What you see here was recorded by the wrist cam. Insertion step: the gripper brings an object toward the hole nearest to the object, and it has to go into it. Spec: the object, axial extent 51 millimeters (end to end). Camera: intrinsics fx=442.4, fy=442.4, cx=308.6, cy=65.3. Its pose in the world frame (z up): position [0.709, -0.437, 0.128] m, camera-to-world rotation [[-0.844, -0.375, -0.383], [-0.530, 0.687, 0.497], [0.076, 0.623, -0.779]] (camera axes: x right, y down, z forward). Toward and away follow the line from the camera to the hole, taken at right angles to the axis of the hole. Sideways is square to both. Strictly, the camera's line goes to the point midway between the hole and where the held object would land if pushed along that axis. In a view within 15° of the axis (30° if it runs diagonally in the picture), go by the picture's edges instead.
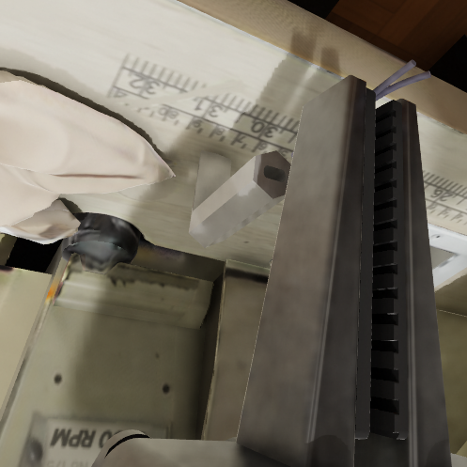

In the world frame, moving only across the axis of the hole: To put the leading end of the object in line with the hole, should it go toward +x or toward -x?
+x
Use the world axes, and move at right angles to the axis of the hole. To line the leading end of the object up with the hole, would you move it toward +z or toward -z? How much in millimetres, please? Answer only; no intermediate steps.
+z, 1.5 mm
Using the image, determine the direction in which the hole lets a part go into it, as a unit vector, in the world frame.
[0.00, 0.98, -0.21]
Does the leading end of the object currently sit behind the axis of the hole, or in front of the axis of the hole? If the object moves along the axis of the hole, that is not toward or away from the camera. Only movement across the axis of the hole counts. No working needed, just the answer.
Behind
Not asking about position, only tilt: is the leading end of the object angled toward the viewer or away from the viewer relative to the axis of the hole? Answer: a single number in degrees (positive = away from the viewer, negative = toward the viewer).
-1
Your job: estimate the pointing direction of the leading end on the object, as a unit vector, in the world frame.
[0.01, 0.98, -0.21]
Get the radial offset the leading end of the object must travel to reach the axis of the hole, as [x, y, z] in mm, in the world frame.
[1.7, 0.3, 1.5]
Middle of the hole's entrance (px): x=274, y=173
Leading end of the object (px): x=294, y=159
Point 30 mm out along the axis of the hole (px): x=331, y=128
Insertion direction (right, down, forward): [-0.53, 0.54, 0.65]
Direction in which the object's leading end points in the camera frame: [-0.54, 0.54, 0.64]
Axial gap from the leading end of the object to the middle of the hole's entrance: 8.6 mm
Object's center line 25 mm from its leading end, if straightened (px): x=345, y=119
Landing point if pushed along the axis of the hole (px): x=280, y=170
